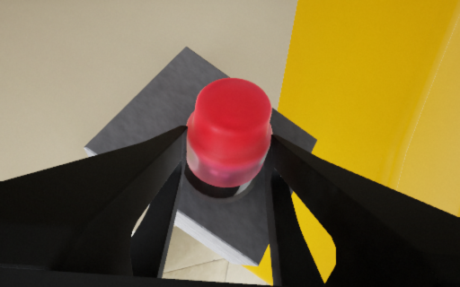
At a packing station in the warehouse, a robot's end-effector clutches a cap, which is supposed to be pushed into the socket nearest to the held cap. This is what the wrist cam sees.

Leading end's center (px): (225, 152)

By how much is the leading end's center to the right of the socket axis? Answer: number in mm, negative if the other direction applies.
0
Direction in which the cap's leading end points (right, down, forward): [-0.11, 0.62, 0.77]
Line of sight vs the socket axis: 24.3°
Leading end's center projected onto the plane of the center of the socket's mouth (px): (220, 157)
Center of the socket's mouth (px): (220, 158)

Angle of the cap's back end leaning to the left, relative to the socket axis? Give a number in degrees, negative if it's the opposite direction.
10.2

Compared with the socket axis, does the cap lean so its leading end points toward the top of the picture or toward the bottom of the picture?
Down
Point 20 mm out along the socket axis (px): (234, 142)
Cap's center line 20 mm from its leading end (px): (230, 120)
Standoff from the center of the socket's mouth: 7 mm
